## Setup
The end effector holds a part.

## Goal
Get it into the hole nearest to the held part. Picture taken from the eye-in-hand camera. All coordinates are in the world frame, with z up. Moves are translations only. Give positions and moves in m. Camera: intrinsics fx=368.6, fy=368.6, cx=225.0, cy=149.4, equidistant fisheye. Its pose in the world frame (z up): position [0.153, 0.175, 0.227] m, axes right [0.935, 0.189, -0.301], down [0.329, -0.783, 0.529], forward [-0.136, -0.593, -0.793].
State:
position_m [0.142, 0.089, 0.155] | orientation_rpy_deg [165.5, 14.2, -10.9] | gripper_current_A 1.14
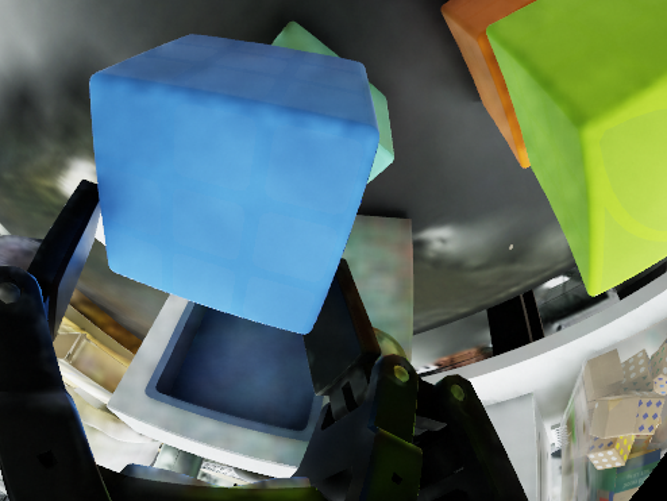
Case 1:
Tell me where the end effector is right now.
[0.142, 0.089, 0.155]
